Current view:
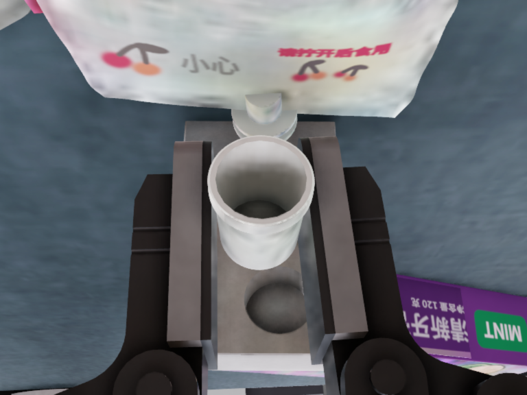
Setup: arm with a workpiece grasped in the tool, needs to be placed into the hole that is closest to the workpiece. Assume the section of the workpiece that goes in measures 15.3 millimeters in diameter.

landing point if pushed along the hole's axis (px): [260, 317]
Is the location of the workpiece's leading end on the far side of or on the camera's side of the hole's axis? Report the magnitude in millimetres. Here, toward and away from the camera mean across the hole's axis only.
camera's side, 5.2 mm
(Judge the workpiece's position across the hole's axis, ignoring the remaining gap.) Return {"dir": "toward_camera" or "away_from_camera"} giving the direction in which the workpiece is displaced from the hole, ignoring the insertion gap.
{"dir": "toward_camera"}
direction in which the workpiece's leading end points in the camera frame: [-0.02, 0.49, 0.87]
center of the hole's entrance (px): [279, 299]
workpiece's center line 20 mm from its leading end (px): [261, 183]
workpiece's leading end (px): [258, 237]
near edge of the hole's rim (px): [278, 333]
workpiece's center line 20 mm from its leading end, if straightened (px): [258, 185]
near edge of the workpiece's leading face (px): [257, 272]
